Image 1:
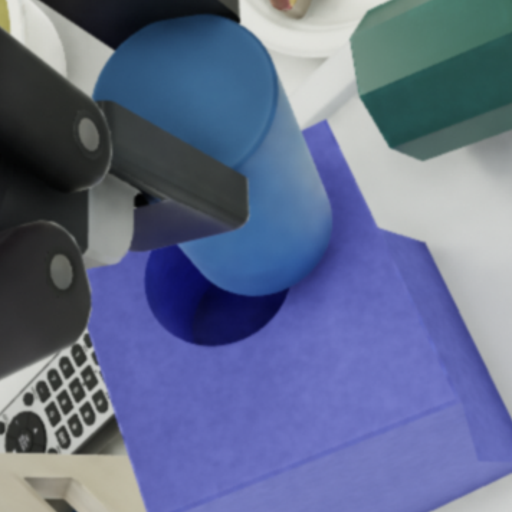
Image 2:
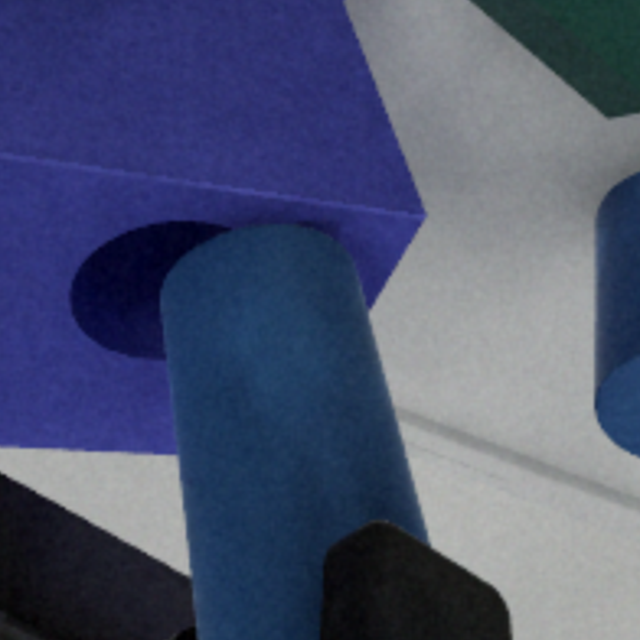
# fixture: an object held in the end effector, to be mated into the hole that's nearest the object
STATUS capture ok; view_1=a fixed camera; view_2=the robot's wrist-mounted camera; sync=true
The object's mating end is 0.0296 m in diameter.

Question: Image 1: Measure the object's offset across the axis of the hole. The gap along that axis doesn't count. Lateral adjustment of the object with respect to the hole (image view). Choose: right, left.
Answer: Left
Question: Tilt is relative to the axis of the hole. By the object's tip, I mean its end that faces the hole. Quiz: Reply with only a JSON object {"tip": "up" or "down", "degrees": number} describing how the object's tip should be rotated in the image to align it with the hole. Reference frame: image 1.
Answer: {"tip": "down", "degrees": 3}
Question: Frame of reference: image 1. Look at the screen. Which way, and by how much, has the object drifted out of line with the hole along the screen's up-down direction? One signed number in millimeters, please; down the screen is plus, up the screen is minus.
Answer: -8.3 mm
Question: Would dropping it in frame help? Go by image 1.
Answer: Yes
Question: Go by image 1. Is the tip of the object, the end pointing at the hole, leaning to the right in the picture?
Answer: No
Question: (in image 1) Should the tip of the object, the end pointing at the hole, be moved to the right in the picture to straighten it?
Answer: Yes
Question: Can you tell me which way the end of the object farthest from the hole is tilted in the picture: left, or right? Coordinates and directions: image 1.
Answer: Right
